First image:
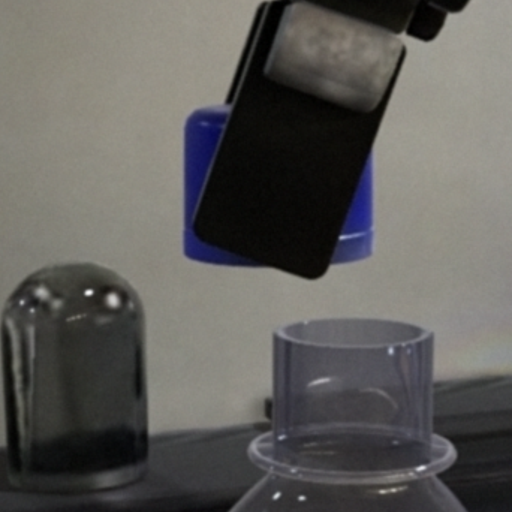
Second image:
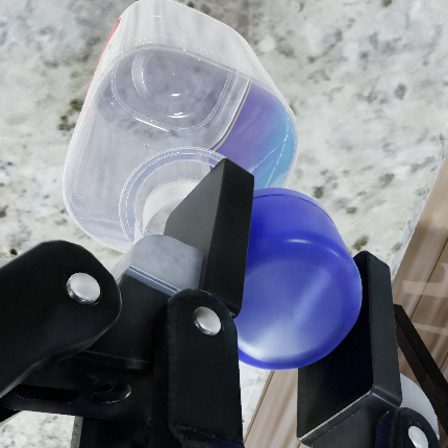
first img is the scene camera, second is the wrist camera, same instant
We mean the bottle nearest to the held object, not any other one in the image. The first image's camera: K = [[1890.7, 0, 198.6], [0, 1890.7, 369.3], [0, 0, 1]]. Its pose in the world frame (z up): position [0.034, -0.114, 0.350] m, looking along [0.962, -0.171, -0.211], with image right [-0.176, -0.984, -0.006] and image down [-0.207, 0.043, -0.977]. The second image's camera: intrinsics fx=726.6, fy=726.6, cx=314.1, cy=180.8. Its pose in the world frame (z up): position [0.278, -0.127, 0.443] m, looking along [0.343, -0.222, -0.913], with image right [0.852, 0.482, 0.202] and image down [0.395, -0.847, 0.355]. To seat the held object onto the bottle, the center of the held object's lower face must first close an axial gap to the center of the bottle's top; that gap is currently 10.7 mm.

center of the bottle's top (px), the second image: (191, 243)
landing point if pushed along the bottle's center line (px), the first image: (278, 318)
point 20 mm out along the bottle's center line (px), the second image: (196, 286)
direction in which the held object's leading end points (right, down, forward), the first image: [0.01, 0.98, 0.20]
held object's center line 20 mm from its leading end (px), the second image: (285, 299)
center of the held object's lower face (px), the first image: (278, 253)
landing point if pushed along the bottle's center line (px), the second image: (262, 232)
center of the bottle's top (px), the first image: (352, 332)
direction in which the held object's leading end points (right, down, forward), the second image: [-0.21, -0.35, 0.91]
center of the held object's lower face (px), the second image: (269, 253)
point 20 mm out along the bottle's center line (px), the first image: (354, 204)
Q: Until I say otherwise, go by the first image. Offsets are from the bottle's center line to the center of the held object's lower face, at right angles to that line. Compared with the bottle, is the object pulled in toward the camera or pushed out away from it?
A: Pushed out
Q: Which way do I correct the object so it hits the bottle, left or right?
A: right
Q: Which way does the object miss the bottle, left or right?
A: left
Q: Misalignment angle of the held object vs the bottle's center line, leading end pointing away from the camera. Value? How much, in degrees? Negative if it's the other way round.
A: -0.4
